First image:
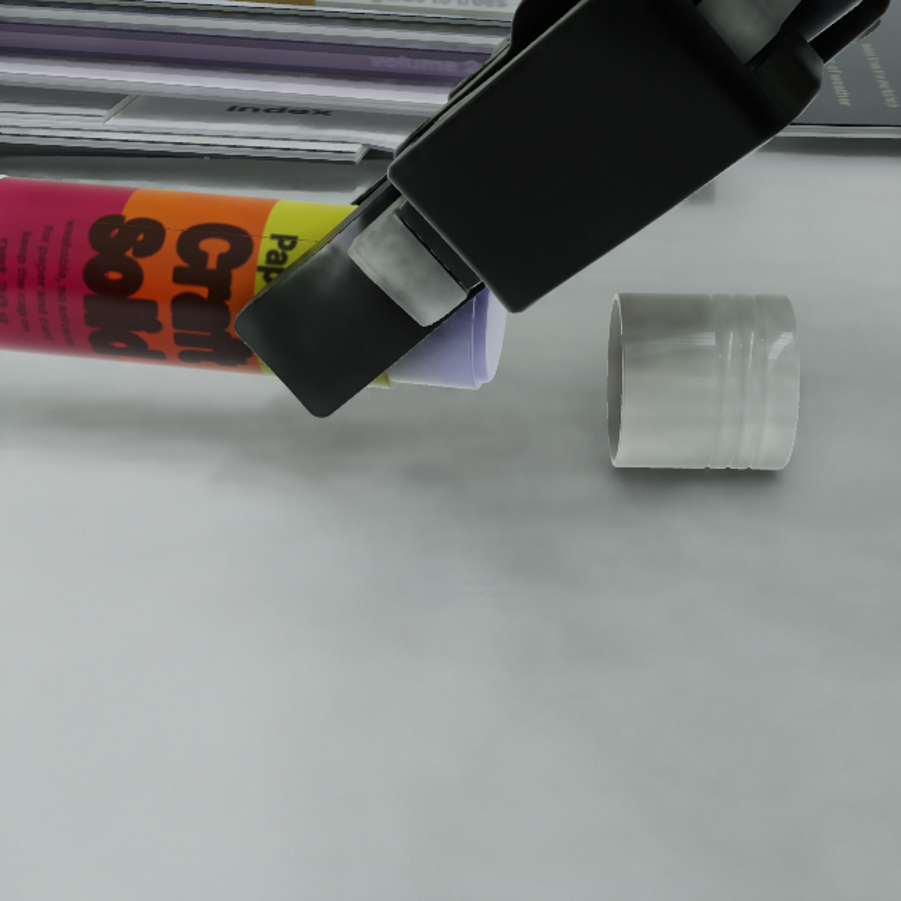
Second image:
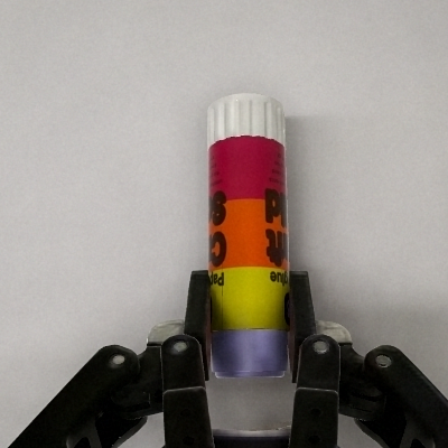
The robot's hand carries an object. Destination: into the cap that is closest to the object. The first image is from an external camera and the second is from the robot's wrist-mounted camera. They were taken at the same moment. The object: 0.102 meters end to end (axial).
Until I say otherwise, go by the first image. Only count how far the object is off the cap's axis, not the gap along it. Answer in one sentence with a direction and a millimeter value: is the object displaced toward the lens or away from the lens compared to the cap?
It is displaced 8.3 mm toward the lens.
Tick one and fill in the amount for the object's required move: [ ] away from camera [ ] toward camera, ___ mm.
Away from camera, 8.3 mm
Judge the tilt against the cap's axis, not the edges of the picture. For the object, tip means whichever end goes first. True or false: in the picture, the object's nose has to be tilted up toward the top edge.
True
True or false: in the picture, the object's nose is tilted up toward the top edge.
False
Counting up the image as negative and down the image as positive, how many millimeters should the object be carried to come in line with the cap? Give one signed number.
+11.6 mm
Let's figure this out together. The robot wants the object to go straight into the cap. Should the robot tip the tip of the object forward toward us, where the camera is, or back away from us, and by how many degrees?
Back away from us, 10 degrees.
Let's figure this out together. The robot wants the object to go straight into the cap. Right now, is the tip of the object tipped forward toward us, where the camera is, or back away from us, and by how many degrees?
Forward toward us, 10 degrees.
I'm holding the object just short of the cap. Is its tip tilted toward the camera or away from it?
Toward the camera.
